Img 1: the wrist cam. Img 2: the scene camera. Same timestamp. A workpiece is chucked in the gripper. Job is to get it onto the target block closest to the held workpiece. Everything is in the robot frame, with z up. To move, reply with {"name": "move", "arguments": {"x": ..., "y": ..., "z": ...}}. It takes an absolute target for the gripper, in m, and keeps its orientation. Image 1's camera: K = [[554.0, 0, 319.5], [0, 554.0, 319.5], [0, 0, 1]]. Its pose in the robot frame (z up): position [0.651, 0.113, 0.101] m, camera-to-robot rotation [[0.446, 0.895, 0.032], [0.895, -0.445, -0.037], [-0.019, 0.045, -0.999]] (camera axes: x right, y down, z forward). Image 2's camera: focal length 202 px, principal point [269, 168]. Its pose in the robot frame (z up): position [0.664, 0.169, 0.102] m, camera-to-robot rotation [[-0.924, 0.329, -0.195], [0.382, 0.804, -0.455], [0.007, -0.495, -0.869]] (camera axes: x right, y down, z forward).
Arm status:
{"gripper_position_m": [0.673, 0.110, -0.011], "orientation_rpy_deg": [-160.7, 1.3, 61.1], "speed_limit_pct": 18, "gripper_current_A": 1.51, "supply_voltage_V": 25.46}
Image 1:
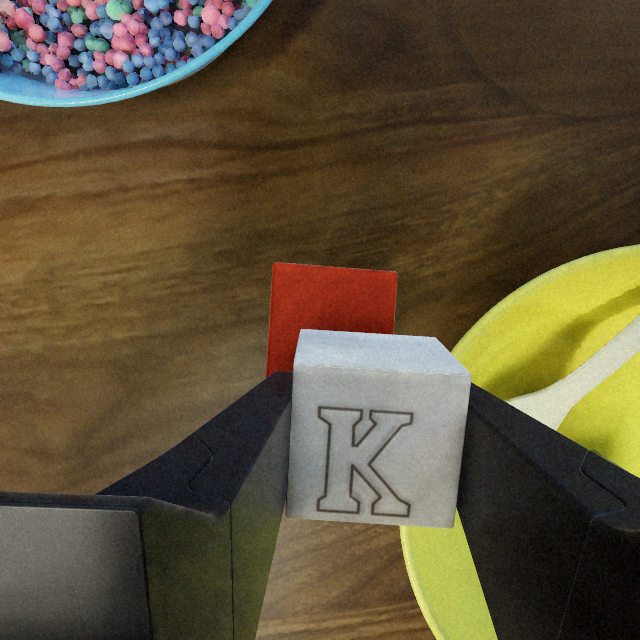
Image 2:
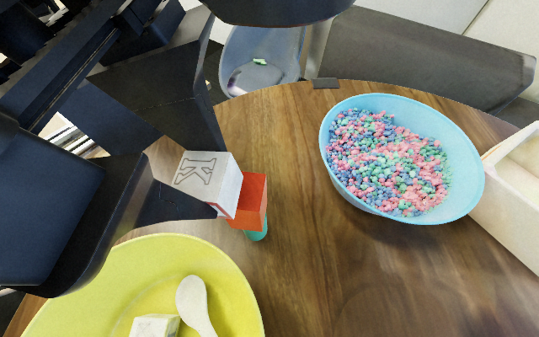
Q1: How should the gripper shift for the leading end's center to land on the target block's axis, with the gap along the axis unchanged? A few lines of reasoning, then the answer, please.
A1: Now at [0.673, 0.110, -0.011]
Move by [-0.016, 0.000, 0.000]
x: 0.673 - 0.016 = 0.657
y: 0.110 + 0.000 = 0.110
z: -0.011 + 0.000 = -0.011
Answer: {"name": "move", "arguments": {"x": 0.657, "y": 0.110, "z": -0.011}}
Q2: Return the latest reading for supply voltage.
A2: 25.46 V
